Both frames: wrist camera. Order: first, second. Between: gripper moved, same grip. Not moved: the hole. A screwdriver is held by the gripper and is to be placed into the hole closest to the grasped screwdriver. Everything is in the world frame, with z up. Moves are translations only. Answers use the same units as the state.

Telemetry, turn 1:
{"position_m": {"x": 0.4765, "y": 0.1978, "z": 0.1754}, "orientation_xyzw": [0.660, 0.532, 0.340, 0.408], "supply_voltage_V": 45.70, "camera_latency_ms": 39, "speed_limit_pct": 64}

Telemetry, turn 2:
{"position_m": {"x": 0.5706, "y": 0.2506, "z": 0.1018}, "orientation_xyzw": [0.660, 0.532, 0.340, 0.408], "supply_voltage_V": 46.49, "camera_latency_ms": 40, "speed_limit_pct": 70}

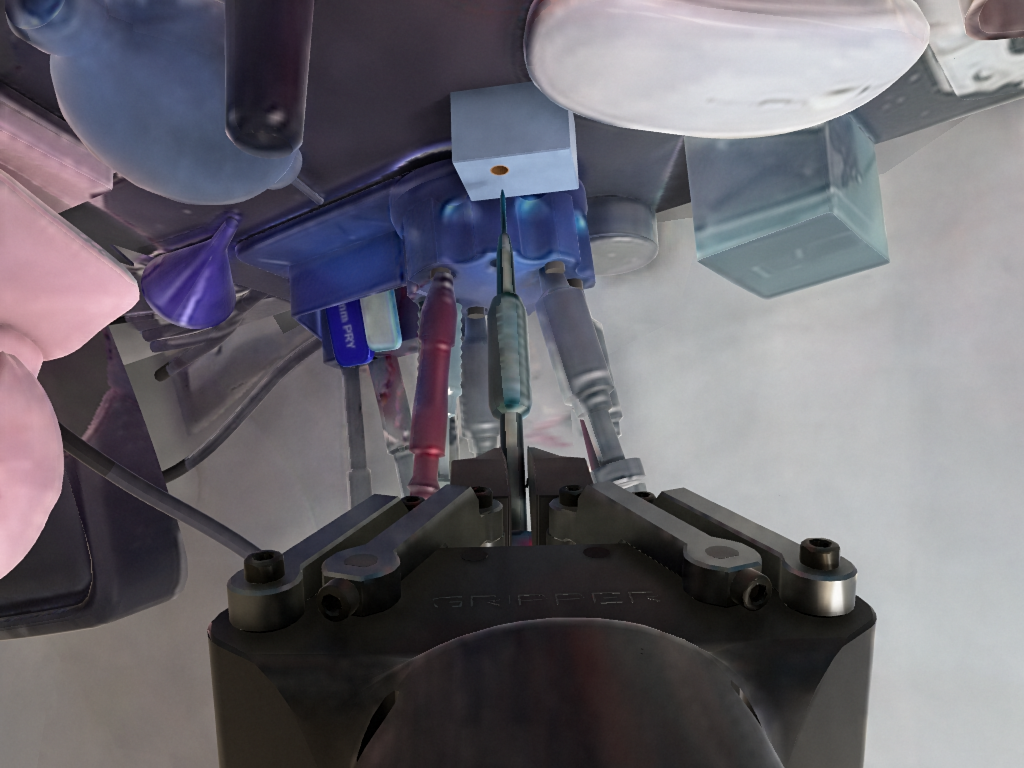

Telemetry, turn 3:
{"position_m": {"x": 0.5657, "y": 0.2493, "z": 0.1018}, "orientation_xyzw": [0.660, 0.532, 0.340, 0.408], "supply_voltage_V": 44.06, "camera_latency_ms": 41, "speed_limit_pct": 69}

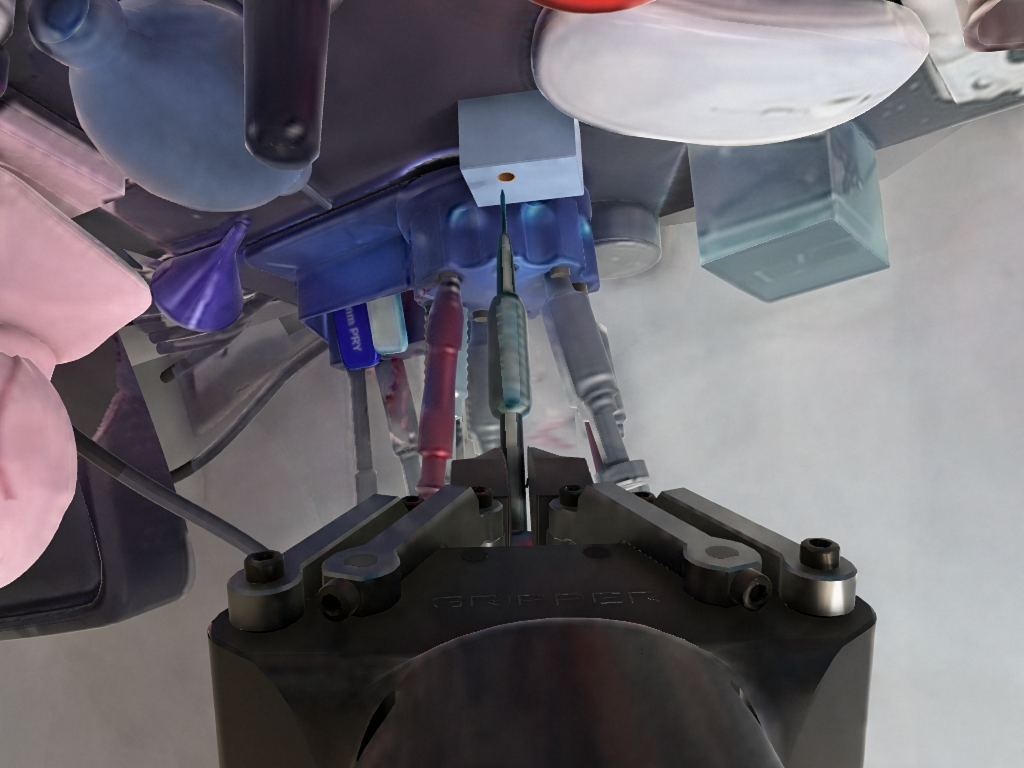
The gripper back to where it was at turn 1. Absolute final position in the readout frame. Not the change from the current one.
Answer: {"x": 0.4765, "y": 0.1978, "z": 0.1754}
